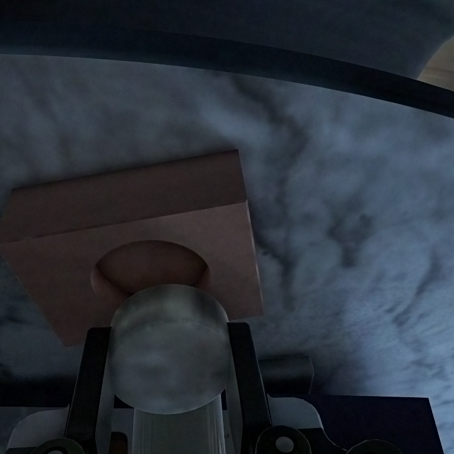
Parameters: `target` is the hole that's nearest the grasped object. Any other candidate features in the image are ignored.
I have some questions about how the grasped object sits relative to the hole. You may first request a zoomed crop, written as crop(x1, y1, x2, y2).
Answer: crop(40, 160, 280, 400)
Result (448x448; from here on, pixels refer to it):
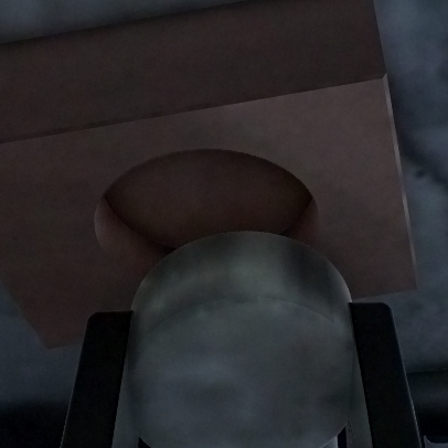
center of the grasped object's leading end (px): (243, 320)
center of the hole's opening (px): (208, 227)
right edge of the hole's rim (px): (319, 227)
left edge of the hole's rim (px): (94, 228)
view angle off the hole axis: 50 deg
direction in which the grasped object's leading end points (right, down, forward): [-0.12, -0.49, 0.87]
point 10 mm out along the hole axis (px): (207, 275)
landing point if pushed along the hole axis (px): (242, 261)

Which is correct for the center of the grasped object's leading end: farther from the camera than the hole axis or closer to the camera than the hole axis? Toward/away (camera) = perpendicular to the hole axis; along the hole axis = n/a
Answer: farther

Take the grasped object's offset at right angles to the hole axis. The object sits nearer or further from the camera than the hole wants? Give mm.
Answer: Further, 9.1 mm.

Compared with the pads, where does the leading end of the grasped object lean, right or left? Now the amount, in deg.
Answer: 1 deg left

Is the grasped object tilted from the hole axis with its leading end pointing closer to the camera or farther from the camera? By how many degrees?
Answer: 14 deg farther

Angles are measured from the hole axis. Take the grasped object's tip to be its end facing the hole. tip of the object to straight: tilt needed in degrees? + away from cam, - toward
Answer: -14°

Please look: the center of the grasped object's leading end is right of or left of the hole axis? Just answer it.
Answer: right
